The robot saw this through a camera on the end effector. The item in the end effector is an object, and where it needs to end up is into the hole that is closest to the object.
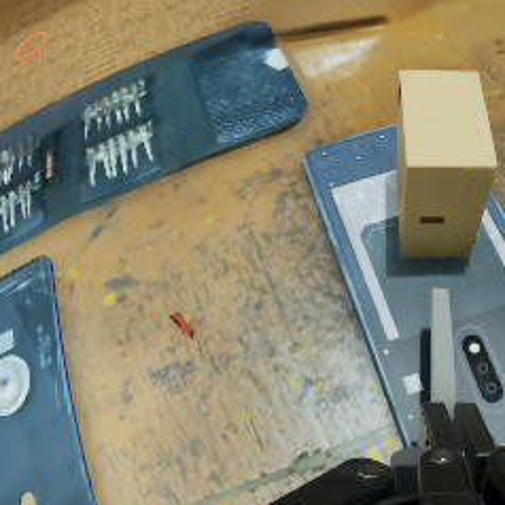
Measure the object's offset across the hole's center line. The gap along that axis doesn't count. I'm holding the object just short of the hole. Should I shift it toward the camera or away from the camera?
I should shift it toward the camera.
